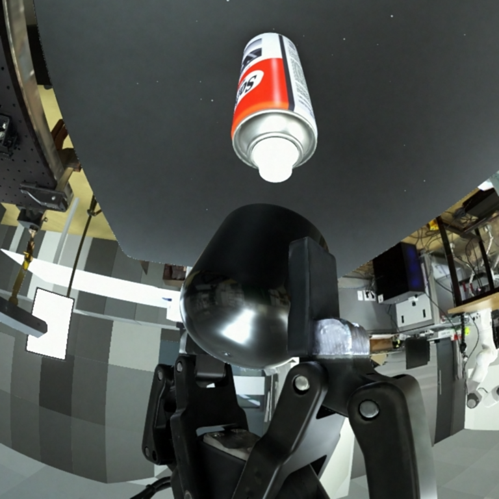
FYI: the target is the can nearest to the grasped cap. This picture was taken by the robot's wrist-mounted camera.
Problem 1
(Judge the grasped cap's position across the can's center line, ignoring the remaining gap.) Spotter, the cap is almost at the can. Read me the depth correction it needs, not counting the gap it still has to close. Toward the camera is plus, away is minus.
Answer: +3.1 mm

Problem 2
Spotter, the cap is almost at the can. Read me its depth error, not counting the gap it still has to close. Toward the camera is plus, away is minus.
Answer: -3.1 mm

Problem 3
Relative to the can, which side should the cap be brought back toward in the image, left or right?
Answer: Right

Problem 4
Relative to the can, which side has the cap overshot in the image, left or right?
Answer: Left

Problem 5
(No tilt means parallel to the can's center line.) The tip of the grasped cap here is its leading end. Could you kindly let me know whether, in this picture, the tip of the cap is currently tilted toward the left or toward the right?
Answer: The tip is tilted toward the right.

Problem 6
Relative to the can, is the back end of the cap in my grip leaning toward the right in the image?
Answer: No

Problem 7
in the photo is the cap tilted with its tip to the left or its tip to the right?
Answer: right

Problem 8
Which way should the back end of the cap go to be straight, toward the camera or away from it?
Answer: Away from the camera, by 22.1°.

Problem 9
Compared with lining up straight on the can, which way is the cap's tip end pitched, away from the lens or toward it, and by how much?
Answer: Away from the lens, 22.1°
